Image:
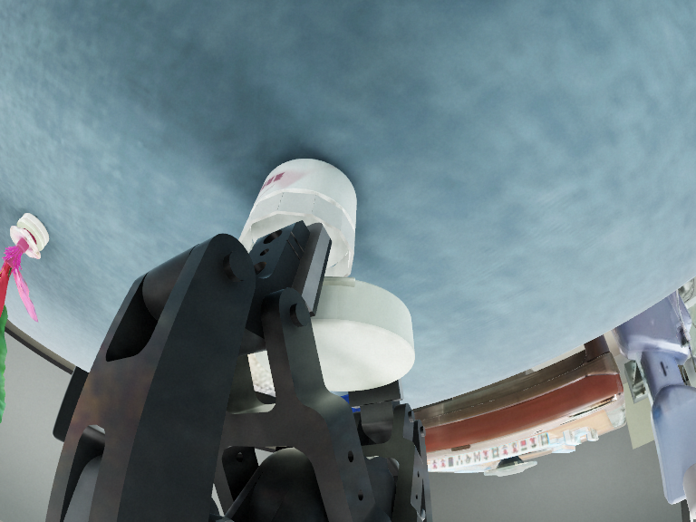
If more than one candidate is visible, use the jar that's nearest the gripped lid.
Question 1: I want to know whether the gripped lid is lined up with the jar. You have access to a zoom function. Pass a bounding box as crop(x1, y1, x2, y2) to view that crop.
crop(160, 122, 560, 522)
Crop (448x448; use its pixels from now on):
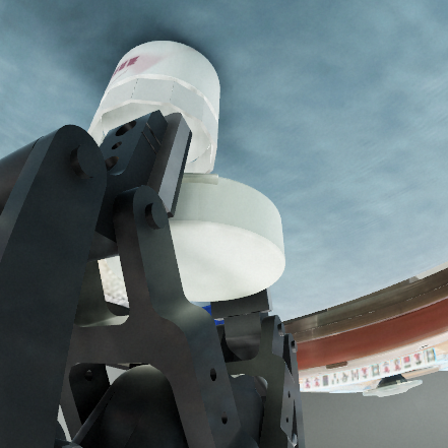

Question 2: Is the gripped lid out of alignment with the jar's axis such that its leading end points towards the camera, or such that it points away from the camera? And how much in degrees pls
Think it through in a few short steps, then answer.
Leading end at x=197, y=226
10 mm back along its center line: x=195, y=254
If it were straight, that would be at x=194, y=254
The difference has a component of 0.2 px towards the camera
At about 1.49 px/mm, that's 0.2 / 1.49 = 0.1 mm
Its tail end leans asin(0.1 / 10) = 1° that way, so its leading end points away from the camera
Answer: Away, 1°

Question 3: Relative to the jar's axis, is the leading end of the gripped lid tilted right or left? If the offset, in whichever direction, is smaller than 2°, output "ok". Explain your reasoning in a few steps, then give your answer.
Leading end at x=197, y=226
10 mm back along its center line: x=195, y=254
If it were straight, that would be at x=194, y=254
The difference has a component of 0.6 px right
At about 3.26 px/mm, that's 0.6 / 3.26 = 0.2 mm
Its tail end leans asin(0.2 / 10) = 1° that way, so its leading end points left
Answer: ok

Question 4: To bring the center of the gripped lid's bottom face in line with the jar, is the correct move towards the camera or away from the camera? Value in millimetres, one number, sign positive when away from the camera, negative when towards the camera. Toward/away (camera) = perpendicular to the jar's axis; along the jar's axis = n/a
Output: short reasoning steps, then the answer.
Leading end at x=197, y=226, jar at x=150, y=151
Gap along the axis ≈ 33.9 mm
Pushed straight on, it lands at x=203, y=151
Its miss has a component of 9.0 px towards the camera
Scale that way ≈ 1.77 px/mm
Offset = 9.0 / 1.77 = 5.1 mm
Answer: +5.1

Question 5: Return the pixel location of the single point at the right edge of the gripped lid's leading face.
x=276, y=235

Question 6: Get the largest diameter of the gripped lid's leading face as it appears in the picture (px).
167 px

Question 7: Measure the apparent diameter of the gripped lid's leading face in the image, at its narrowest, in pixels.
91 px

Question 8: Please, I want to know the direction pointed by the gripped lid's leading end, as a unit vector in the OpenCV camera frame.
[0.03, -0.72, 0.69]
